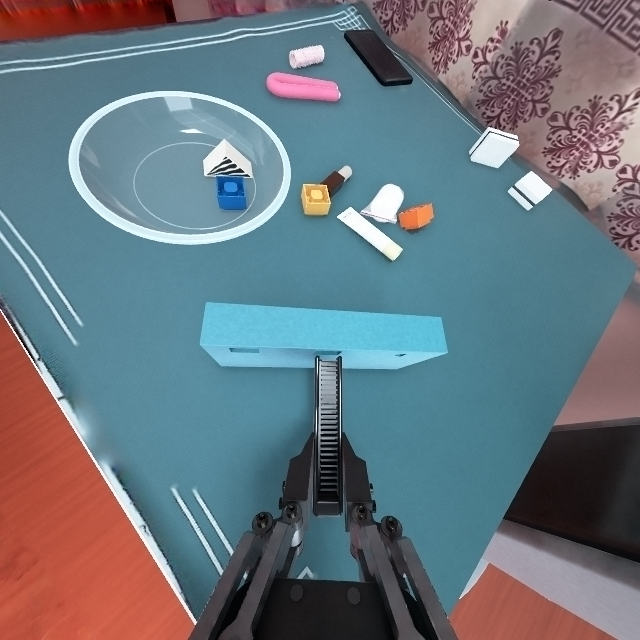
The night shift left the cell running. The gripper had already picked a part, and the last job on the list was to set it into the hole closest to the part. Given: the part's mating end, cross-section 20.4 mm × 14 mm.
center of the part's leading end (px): [328, 356]
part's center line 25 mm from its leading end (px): [327, 389]
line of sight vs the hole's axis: 78 degrees
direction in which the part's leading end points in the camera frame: [0.01, -0.97, 0.25]
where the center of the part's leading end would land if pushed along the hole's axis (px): [327, 352]
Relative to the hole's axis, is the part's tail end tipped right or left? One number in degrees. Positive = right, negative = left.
-2
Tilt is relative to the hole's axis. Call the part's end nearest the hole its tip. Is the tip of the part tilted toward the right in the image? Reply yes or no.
yes
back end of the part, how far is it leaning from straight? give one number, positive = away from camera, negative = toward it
+6°
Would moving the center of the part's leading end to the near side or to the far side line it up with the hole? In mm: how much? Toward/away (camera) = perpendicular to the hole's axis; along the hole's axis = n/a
Can't tell exactly from this view: somewhere between 0.0 mm and 16.0 mm to the far side. I'd look again from closer, or from another side.
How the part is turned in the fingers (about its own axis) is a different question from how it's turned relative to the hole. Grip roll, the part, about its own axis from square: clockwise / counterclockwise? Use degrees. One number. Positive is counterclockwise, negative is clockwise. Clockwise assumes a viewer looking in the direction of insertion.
-6
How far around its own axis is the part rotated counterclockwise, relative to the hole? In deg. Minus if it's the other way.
+8
